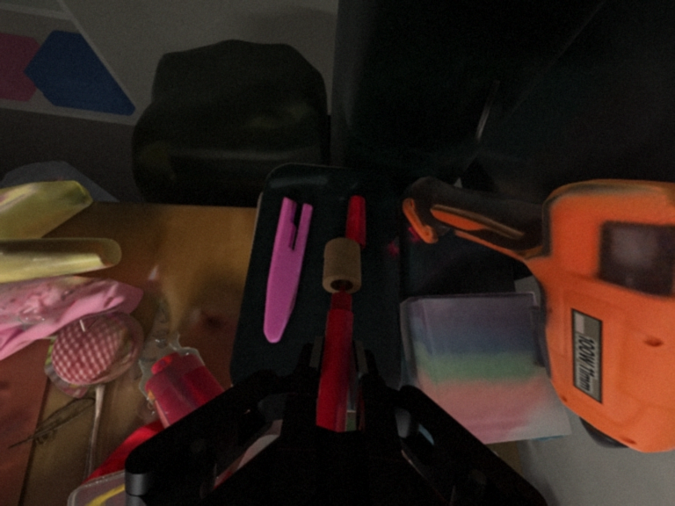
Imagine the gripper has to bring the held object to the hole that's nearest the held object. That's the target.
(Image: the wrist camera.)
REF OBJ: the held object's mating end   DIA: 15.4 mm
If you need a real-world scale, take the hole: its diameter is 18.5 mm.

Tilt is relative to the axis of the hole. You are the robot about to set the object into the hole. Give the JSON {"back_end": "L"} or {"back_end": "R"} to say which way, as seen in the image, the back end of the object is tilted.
{"back_end": "L"}
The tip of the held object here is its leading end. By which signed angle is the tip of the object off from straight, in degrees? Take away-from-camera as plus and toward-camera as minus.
-5°
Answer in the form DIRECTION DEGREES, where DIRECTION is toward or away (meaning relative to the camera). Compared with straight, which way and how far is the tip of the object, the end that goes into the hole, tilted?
toward 5
